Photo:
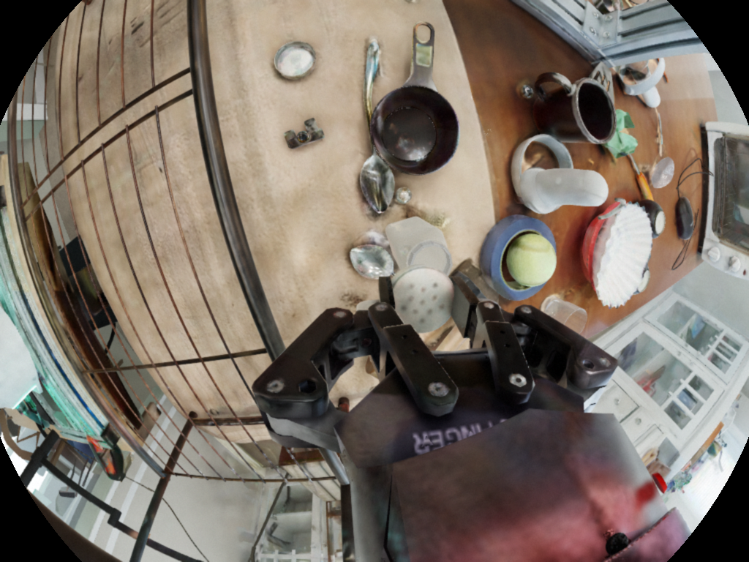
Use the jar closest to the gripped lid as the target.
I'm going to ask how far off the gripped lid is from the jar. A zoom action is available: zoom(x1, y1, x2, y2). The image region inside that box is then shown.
zoom(310, 180, 500, 370)
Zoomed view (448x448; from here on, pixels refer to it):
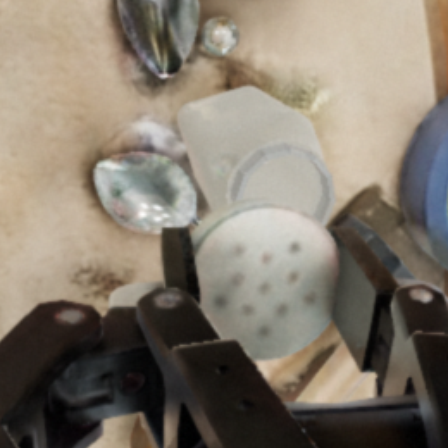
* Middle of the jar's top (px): [286, 200]
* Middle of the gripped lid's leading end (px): [253, 272]
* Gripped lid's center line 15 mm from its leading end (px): [265, 284]
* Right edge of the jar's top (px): [335, 199]
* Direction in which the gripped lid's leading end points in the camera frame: [-0.04, -0.16, 0.99]
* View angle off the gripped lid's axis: 16°
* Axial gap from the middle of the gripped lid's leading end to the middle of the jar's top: 46.1 mm
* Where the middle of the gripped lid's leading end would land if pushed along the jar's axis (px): [221, 215]
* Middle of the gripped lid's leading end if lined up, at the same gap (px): [333, 253]
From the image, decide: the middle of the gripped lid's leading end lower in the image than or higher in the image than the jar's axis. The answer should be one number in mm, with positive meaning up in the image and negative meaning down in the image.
-4.6
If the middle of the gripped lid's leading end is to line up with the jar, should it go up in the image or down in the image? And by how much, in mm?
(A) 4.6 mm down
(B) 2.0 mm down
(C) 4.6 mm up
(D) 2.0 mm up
C
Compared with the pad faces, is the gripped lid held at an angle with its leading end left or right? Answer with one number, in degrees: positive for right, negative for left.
0
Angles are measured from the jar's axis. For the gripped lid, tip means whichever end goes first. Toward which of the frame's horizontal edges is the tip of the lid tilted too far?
Toward the bottom edge
